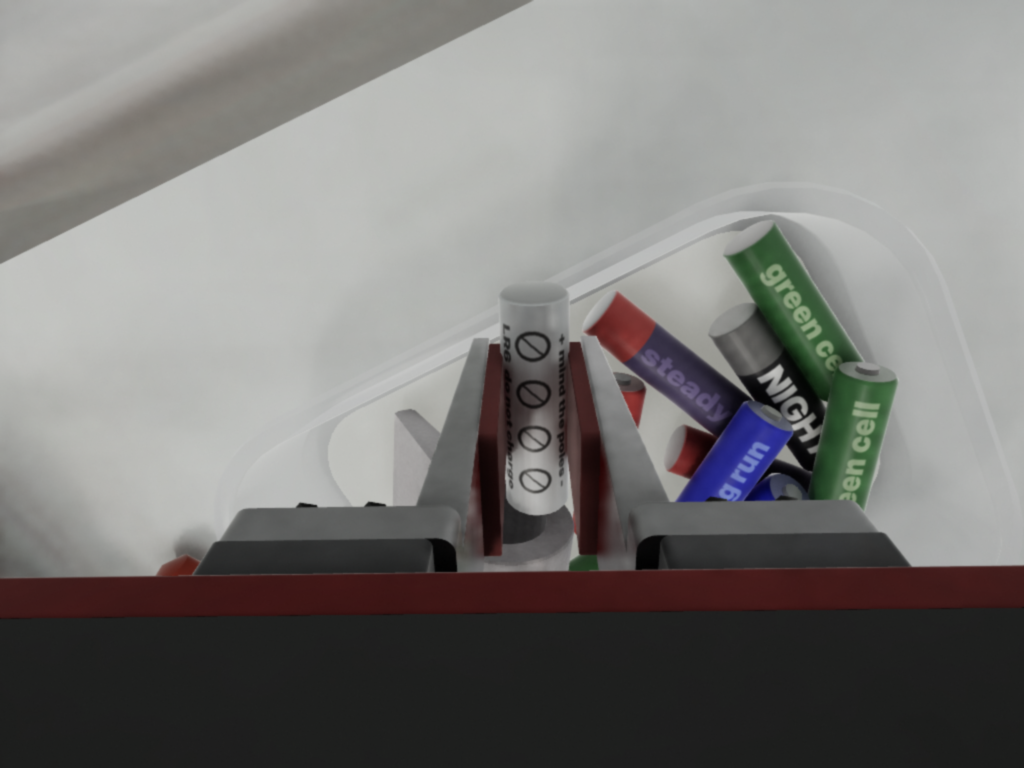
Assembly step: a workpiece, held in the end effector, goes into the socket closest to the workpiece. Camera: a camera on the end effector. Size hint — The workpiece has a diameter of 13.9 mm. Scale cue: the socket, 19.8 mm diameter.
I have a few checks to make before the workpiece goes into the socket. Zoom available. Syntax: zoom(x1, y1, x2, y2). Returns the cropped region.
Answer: zoom(340, 300, 670, 630)
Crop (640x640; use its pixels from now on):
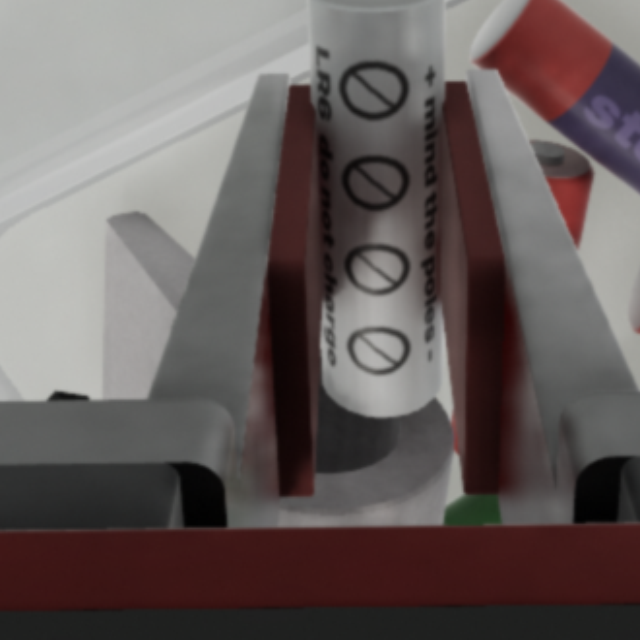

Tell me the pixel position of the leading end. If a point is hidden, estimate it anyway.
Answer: x=382, y=394

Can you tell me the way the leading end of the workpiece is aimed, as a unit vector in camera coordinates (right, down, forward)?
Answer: [0.03, 0.90, 0.44]

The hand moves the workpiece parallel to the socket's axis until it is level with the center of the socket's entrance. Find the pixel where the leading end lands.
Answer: x=378, y=426

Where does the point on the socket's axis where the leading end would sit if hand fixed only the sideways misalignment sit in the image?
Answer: x=321, y=388

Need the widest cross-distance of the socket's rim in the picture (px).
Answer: 169

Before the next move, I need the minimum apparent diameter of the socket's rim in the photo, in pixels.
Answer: 99

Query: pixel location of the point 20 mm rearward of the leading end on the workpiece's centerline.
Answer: x=380, y=244

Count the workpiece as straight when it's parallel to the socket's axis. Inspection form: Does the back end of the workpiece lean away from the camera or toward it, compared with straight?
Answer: The back end leans 2.2° toward the camera.

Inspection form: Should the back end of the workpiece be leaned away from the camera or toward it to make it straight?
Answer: The back end should be leaned 2.2° away from the camera.

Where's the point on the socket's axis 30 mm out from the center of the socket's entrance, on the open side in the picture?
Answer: x=340, y=192

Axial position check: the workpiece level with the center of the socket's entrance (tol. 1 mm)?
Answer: no

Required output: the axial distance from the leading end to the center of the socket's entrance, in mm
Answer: 4.5

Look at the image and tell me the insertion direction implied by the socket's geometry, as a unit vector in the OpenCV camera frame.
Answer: [-0.09, 0.91, 0.41]

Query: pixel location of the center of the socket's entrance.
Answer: x=317, y=420

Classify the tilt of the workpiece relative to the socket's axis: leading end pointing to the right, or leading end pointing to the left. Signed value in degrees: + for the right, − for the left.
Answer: 6.6

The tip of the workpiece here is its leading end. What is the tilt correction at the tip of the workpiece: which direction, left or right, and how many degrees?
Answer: Left, 6.6°
